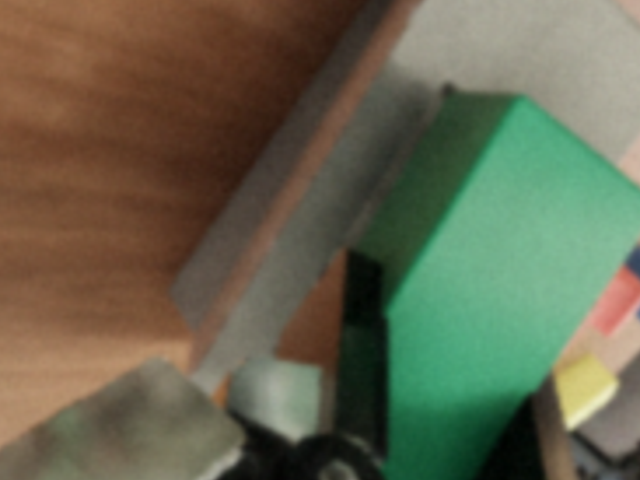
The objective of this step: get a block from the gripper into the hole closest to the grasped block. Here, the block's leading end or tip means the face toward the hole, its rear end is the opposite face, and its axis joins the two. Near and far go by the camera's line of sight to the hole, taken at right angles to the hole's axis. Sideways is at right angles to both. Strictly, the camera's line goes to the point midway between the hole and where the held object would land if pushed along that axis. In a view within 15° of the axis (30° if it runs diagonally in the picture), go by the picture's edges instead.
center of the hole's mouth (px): (416,267)
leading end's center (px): (423,281)
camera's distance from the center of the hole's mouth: 13.0 cm
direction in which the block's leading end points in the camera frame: [-0.27, -0.35, 0.89]
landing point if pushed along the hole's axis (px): (415,267)
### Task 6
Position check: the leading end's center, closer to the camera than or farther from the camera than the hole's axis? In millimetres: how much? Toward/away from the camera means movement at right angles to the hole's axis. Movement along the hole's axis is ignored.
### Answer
closer, 0.2 mm
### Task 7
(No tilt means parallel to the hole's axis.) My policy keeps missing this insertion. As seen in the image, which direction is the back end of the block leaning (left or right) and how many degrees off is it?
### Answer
Right, 7 degrees
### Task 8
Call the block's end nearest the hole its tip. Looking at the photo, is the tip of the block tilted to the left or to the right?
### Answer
To the left.
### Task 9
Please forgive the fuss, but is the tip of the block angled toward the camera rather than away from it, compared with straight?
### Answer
No
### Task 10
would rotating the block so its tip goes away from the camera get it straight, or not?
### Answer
no
